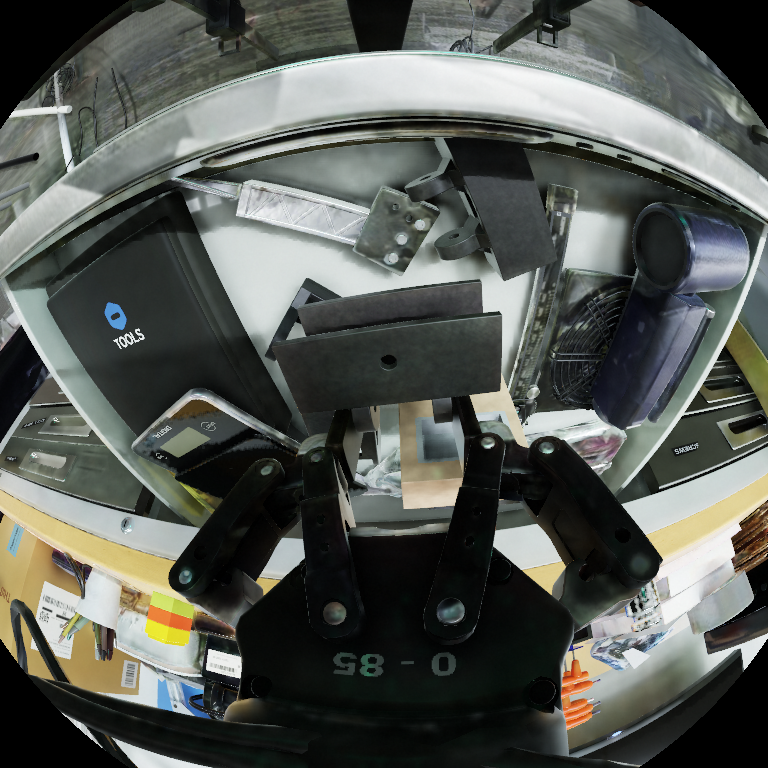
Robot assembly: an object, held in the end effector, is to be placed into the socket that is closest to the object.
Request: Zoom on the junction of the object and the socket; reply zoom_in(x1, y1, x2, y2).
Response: zoom_in(230, 180, 540, 490)
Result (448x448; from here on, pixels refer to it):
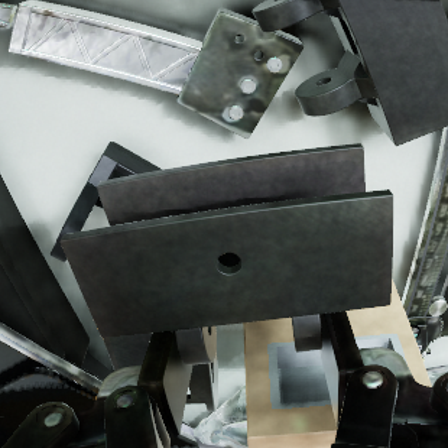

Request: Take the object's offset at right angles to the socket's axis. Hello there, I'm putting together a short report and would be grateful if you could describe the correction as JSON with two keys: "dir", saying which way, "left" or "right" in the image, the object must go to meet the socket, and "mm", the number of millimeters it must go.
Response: {"dir": "right", "mm": 28.5}

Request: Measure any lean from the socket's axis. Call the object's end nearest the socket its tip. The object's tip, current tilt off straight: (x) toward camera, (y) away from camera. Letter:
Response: x

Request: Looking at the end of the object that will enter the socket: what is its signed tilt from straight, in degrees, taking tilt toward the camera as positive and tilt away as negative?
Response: 3.3°

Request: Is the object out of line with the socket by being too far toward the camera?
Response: Yes

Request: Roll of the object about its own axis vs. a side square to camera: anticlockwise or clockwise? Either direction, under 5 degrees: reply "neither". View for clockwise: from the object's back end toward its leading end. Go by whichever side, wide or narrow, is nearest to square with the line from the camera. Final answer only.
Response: Clockwise

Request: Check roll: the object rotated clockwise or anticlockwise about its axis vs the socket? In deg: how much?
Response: Clockwise, 1.4 degrees
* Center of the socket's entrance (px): (339, 369)
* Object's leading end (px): (255, 347)
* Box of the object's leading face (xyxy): [191, 330, 320, 366]
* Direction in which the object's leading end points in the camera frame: [0.18, 0.77, 0.61]
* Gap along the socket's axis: 18.1 mm
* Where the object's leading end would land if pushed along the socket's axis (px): (257, 381)
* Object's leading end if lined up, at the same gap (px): (344, 334)
